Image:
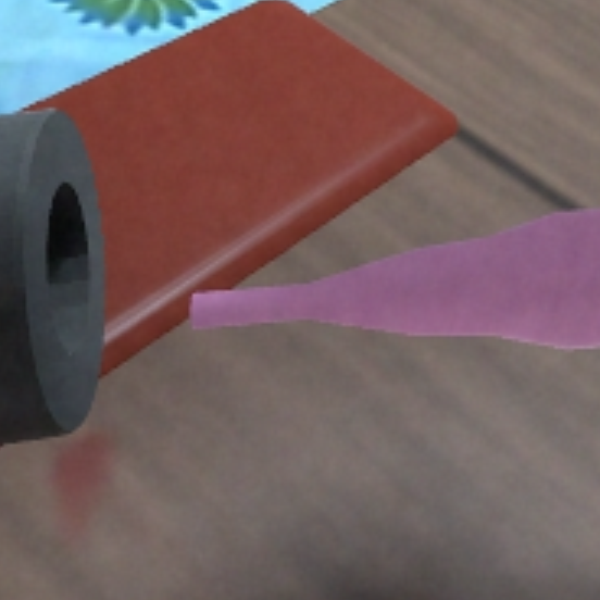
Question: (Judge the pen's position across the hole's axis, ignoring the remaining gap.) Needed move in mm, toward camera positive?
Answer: 2.2 mm
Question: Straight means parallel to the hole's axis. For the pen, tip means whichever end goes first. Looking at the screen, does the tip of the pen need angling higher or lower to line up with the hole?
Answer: Lower
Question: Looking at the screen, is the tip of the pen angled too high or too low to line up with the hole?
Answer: Too high
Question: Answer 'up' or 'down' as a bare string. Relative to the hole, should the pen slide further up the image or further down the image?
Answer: up
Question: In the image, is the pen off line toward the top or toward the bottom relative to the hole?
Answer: Toward the bottom
